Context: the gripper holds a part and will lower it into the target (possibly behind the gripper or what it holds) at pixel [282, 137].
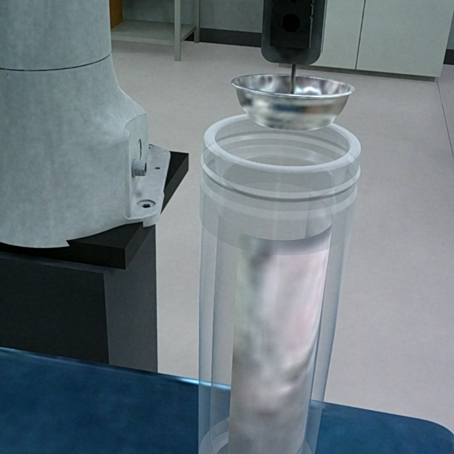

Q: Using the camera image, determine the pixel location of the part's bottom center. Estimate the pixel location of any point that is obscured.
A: [289, 122]

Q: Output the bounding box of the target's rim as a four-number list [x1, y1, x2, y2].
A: [214, 114, 350, 165]

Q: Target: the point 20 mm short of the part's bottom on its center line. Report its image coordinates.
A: [293, 70]

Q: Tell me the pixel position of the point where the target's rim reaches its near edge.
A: [279, 165]

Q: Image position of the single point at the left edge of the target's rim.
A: [214, 132]

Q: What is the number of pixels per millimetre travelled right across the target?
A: 2.5

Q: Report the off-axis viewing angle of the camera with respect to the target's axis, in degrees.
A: 69 degrees

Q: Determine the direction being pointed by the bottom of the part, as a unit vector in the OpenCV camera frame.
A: [-0.05, 0.93, 0.37]

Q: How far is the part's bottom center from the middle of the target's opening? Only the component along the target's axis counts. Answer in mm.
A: 6 mm

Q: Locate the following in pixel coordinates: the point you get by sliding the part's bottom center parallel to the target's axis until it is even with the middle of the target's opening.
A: [288, 136]

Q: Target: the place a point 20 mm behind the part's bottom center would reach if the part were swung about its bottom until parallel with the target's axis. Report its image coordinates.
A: [294, 71]

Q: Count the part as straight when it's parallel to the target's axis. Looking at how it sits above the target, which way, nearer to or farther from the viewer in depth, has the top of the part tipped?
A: Away from the viewer

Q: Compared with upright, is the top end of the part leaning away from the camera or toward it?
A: away

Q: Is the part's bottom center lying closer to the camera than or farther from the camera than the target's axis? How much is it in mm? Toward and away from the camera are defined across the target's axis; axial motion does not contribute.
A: Farther, 2 mm
